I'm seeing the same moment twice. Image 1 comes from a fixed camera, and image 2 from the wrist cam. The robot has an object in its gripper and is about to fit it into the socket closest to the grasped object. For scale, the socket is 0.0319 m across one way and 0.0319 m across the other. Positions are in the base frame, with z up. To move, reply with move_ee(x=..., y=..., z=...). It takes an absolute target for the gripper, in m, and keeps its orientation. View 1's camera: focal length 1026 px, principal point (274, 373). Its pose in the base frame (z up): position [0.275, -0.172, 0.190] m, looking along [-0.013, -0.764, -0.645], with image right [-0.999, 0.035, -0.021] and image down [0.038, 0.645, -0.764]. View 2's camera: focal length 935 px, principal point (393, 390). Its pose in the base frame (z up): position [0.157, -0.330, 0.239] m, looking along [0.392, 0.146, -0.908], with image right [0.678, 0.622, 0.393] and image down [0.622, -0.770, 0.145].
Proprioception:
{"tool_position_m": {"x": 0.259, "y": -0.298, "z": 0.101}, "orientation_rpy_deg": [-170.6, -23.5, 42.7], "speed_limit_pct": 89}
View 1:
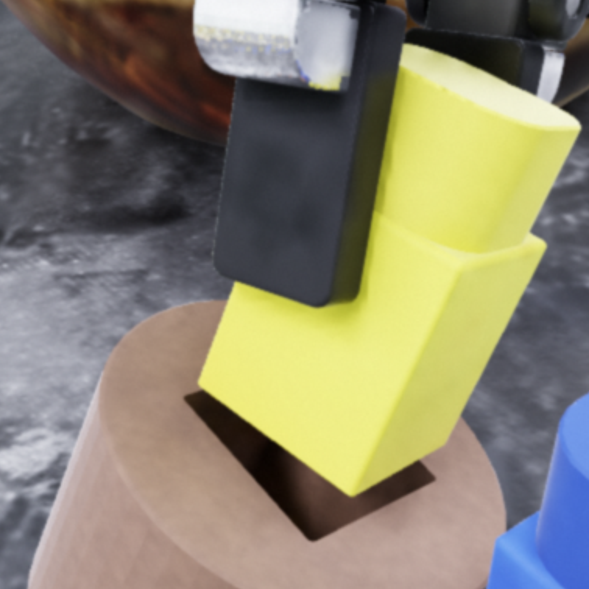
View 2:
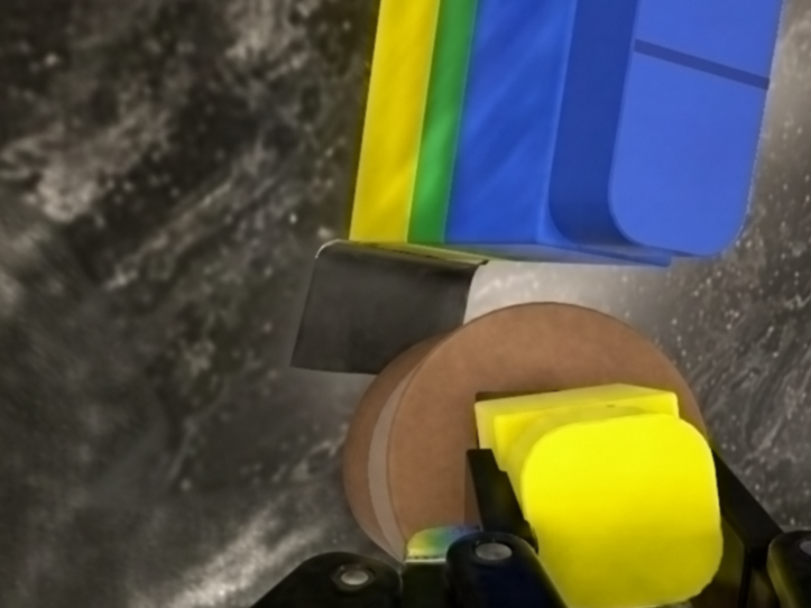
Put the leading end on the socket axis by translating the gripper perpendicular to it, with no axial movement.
move_ee(x=0.259, y=-0.298, z=0.101)
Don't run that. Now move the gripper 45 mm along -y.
move_ee(x=0.259, y=-0.343, z=0.101)
